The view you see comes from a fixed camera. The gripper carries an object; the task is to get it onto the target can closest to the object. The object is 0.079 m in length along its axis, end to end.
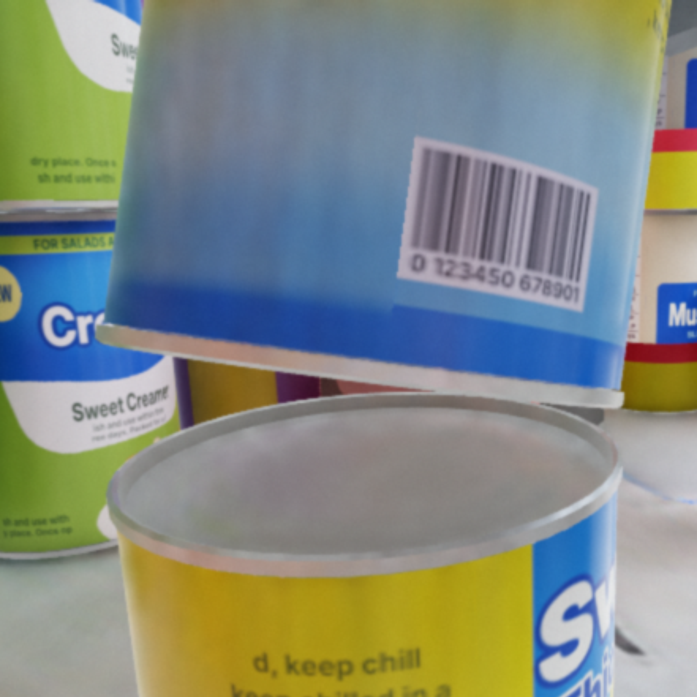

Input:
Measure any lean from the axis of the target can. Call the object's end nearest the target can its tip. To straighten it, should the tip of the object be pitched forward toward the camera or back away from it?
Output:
The tip should be pitched back away from the camera.
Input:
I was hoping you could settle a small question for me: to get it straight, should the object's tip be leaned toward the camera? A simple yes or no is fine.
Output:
No
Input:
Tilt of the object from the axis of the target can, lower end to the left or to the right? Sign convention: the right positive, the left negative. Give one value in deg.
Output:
-10
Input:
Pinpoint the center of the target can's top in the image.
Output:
(377, 450)
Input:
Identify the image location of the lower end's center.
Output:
(373, 375)
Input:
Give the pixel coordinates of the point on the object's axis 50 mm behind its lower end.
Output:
(416, 45)
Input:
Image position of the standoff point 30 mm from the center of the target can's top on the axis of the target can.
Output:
(365, 253)
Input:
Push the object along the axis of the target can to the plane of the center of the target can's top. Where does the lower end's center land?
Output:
(377, 449)
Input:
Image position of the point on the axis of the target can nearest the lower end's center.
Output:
(372, 375)
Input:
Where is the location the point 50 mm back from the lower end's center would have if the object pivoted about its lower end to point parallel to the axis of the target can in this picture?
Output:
(352, 17)
